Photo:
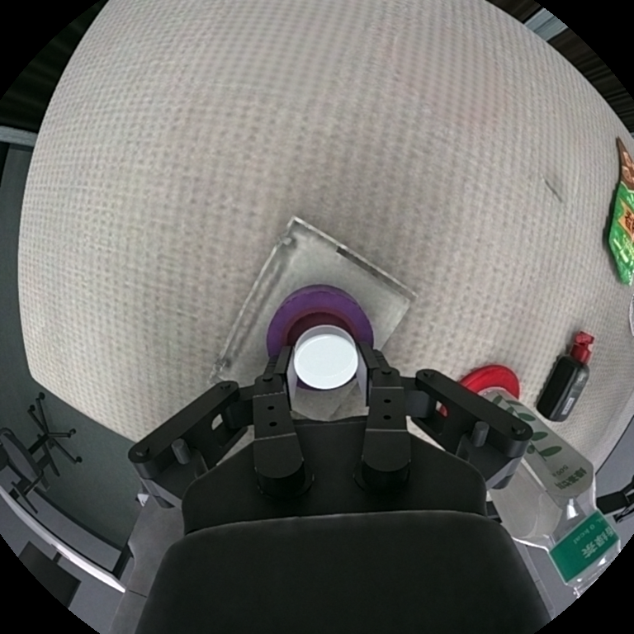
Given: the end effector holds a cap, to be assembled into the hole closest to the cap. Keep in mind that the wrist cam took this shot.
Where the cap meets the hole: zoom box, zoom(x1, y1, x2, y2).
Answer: zoom(260, 290, 410, 440)
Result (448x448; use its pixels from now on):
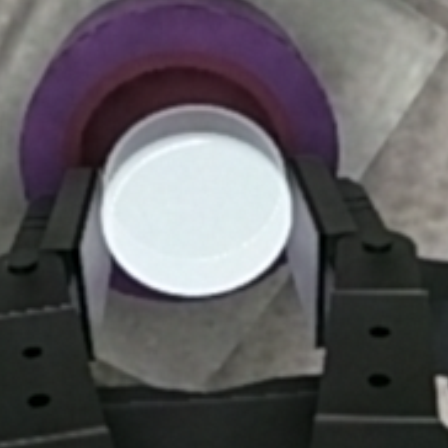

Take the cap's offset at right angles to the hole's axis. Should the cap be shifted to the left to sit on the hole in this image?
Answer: Yes

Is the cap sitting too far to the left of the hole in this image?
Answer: No

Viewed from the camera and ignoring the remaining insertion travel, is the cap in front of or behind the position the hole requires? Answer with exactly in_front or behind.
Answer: behind

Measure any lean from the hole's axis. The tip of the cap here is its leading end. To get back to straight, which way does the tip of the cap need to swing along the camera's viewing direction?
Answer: Away from the camera

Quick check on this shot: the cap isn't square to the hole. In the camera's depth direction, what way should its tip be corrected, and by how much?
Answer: Away from the camera, 6°
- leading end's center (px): (194, 188)
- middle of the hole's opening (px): (179, 166)
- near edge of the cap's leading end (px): (189, 105)
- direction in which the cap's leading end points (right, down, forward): [-0.01, -0.38, 0.92]
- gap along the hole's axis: 4.2 mm
